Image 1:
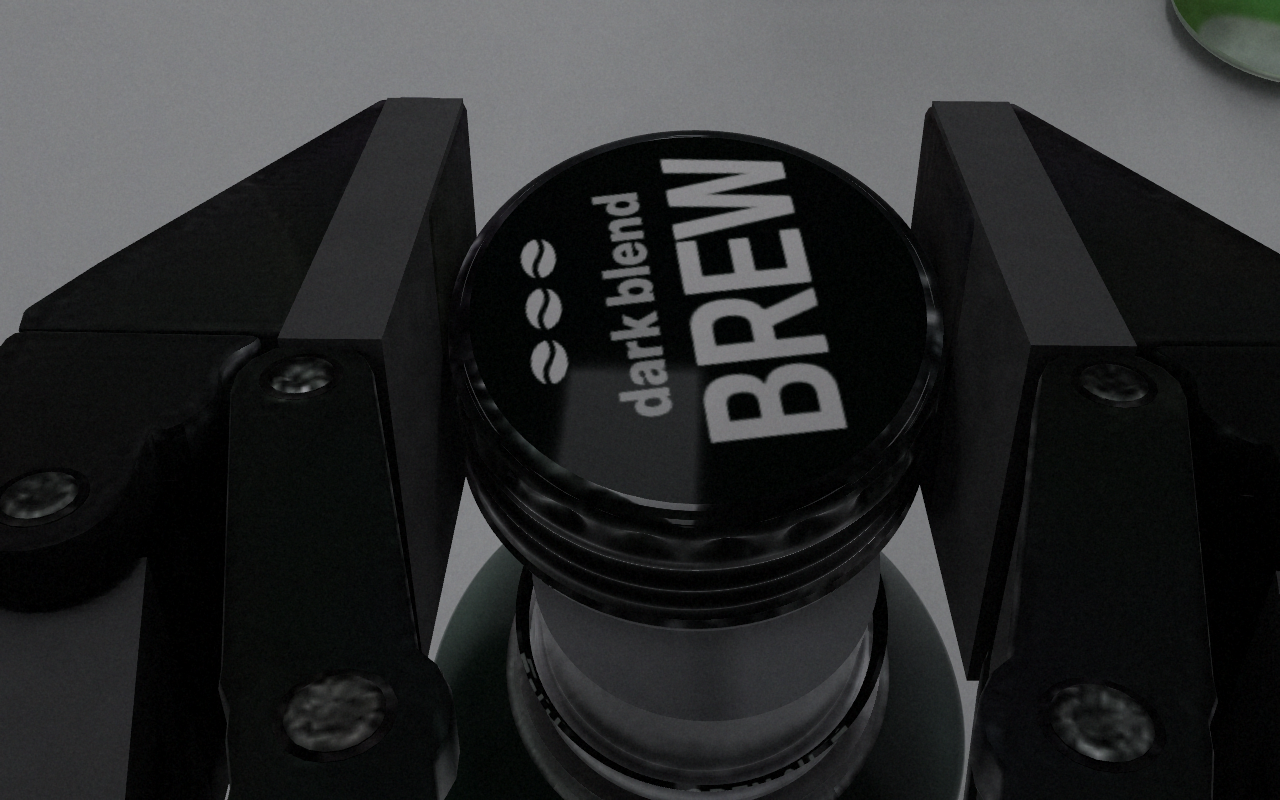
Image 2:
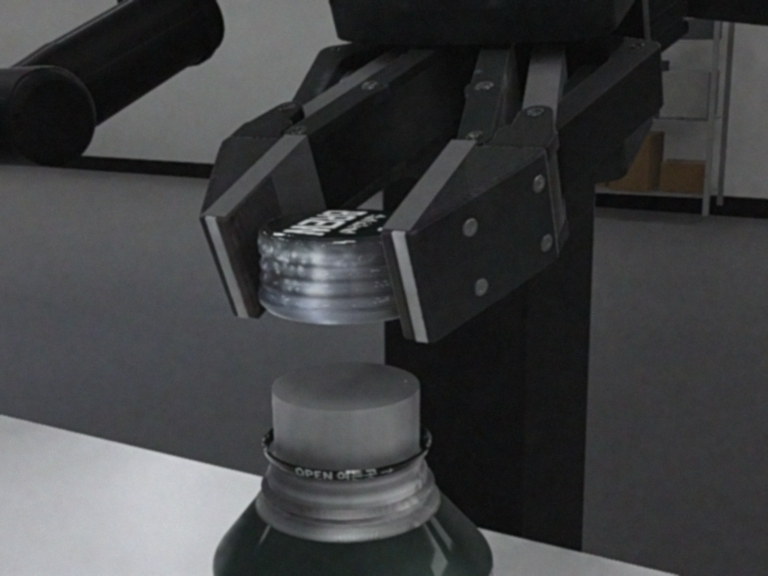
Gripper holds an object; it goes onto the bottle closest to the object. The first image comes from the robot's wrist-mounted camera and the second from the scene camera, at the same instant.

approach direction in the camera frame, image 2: [0.01, 0.97, 0.24]
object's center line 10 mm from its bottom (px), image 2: (345, 257)
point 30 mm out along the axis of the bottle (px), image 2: (342, 255)
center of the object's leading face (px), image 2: (346, 302)
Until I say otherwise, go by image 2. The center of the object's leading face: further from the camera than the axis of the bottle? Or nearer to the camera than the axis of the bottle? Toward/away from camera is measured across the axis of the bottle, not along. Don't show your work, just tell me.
nearer
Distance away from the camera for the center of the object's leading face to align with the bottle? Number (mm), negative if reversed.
2.3
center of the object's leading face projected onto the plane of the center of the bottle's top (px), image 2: (348, 388)
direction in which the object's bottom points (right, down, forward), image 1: [0.02, 0.55, 0.84]
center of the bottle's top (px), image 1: (705, 552)
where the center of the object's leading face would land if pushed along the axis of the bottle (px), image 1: (688, 536)
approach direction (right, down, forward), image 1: [0.02, 0.54, 0.84]
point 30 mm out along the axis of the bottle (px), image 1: (715, 381)
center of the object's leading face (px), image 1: (691, 429)
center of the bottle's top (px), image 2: (345, 384)
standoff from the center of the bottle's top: 20.0 mm
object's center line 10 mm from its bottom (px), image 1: (693, 362)
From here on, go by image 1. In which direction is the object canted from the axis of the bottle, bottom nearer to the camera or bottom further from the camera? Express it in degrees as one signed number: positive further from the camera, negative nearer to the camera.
-1
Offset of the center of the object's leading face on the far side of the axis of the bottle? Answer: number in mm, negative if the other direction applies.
1.6
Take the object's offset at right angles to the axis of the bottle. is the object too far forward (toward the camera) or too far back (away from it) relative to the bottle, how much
too far back, 1.6 mm
